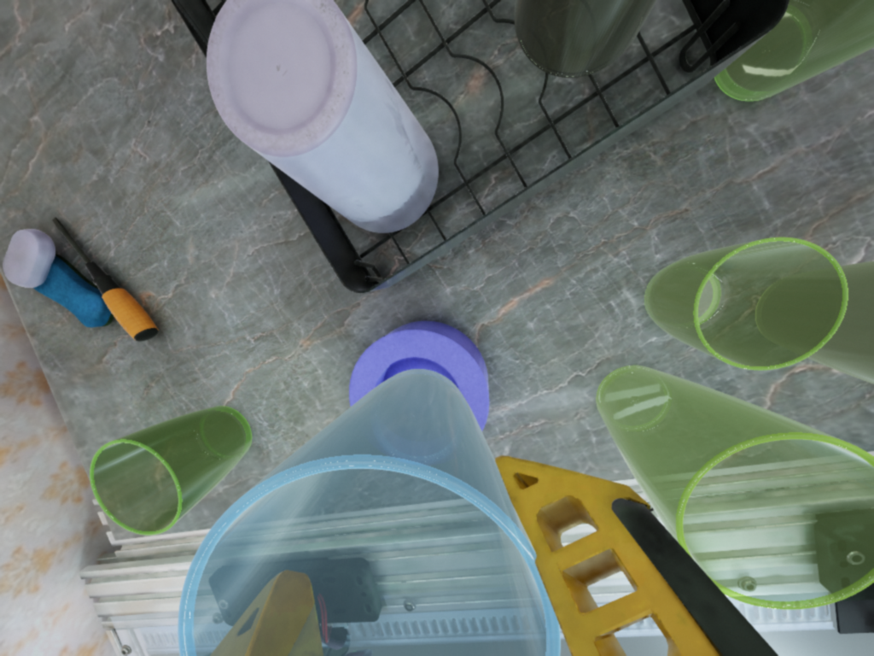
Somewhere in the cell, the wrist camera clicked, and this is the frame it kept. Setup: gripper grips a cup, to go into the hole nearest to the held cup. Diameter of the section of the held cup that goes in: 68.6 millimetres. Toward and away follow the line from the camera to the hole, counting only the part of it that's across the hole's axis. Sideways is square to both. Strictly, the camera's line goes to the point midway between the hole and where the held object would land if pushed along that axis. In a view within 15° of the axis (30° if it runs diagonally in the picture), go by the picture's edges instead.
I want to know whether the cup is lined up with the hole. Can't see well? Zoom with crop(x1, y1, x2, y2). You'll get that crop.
crop(130, 126, 660, 656)
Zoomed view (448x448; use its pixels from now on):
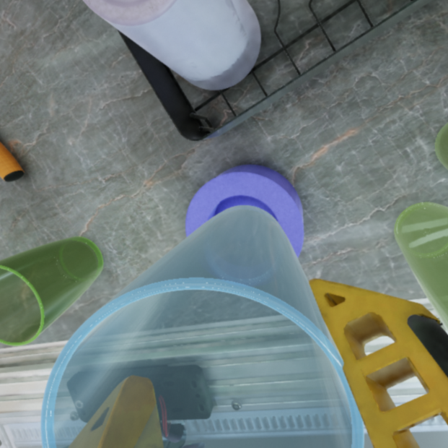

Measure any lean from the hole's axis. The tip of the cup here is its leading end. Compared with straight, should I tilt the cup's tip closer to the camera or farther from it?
Closer to the camera.

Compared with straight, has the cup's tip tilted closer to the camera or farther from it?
Farther from the camera.

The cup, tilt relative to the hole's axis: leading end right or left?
Left

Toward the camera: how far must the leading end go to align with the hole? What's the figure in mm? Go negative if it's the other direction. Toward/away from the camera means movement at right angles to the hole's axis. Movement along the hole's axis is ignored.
-9

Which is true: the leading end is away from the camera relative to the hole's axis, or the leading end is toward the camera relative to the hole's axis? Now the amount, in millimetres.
Toward, 9 mm
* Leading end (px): (244, 245)
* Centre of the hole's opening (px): (242, 231)
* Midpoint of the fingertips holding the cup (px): (222, 331)
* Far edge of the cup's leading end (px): (227, 280)
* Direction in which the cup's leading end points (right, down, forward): [0.02, -0.07, 1.00]
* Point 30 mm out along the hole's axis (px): (235, 246)
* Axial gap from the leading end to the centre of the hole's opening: 38 mm
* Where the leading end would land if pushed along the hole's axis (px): (253, 226)
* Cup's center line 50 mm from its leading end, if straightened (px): (228, 282)
